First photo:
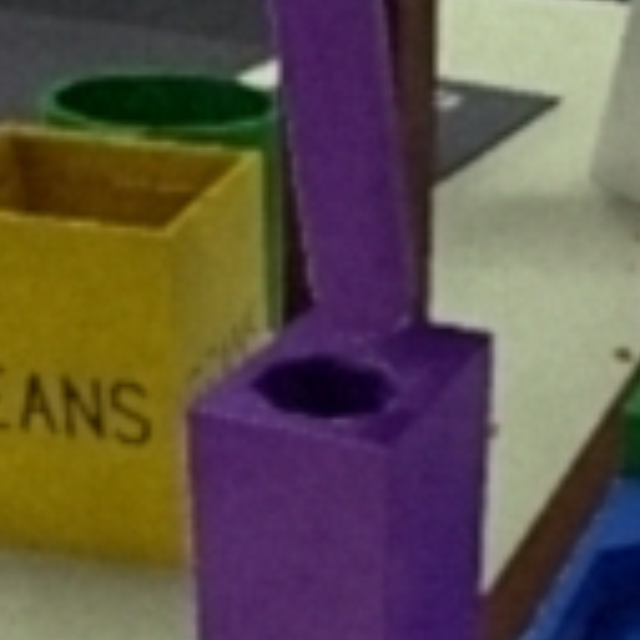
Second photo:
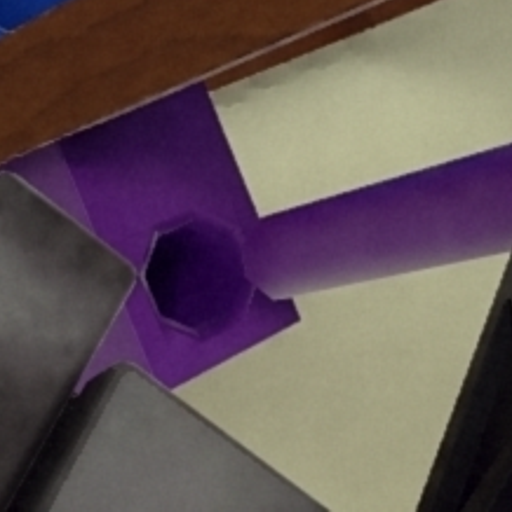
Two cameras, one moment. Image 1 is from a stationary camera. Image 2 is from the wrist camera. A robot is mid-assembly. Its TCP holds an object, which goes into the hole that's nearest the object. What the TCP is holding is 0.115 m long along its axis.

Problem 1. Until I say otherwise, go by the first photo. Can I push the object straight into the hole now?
No. Tilt the object's rear end 7° to the right and 4° nearer to the camera, pivoting on its leading end. Shift the object 3.6 mm to the left and 2.9 mm further from the camera. Then slide it straight in.
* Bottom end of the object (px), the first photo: (368, 326)
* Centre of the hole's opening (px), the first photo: (329, 385)
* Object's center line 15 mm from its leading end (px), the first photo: (347, 162)
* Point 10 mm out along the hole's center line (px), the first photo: (329, 285)
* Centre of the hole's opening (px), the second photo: (200, 274)
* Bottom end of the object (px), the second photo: (271, 258)
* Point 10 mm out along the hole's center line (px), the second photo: (248, 260)
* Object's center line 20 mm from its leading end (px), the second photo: (355, 237)
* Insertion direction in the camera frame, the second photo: [-0.67, 0.27, 0.69]
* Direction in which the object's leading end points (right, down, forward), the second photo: [-0.56, 0.24, 0.79]
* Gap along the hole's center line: 7.3 mm
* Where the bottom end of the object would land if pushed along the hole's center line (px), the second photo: (236, 268)
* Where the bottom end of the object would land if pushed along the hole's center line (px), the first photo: (368, 398)
